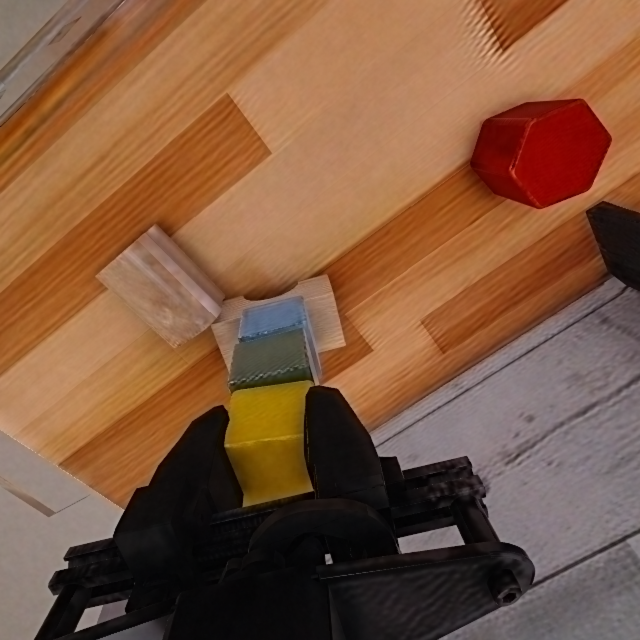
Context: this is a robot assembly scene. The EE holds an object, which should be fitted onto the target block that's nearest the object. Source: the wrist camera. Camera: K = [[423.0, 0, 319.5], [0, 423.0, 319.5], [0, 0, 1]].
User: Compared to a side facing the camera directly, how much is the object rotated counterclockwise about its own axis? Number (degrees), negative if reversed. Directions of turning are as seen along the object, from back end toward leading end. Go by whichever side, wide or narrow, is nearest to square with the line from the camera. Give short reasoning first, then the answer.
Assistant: Across its leading end, its midline runs from (240, 423) to (317, 412)
Square to the camera, that would run from (239, 417) to (317, 417)
So it's rolled about 10° counterclockwise
=> 10
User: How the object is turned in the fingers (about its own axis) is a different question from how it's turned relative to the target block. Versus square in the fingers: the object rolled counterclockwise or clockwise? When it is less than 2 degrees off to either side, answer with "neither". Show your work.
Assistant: Across its leading end, its midline runs from (240, 423) to (317, 412)
Square in the fingers, that would run from (241, 426) to (317, 408)
So it's rolled about 6° clockwise
=> Clockwise
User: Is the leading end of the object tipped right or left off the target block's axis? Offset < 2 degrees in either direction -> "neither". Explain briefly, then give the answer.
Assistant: Leading end at (279, 417)
20 mm back along its center line: (278, 456)
If it were straight, that would be at (279, 457)
The difference has a component of 1.6 px left
At about 3.14 px/mm, that's 1.6 / 3.14 = 0.5 mm
Its back end leans asin(0.5 / 20) = 1° that way, so its leading end points right
=> neither
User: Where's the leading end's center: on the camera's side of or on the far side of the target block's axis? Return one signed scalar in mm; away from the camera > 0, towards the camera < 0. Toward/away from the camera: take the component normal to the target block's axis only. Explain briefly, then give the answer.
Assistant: Leading end at (279, 417), target block at (278, 407)
Gap along the axis ≈ 1.2 mm
Pushed straight on, it lands at (279, 415)
Its miss has a component of 8.4 px away from the camera
Scale that way ≈ 2.24 px/mm
Offset = 8.4 / 2.24 = 3.8 mm
=> 3.8
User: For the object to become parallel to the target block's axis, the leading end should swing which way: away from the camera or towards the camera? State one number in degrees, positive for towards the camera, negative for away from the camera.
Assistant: 1
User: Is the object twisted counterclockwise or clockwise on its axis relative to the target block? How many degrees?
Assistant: Clockwise, 6 degrees
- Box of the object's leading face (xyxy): [232, 378, 322, 453]
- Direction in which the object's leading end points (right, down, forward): [-0.07, -0.42, 0.91]
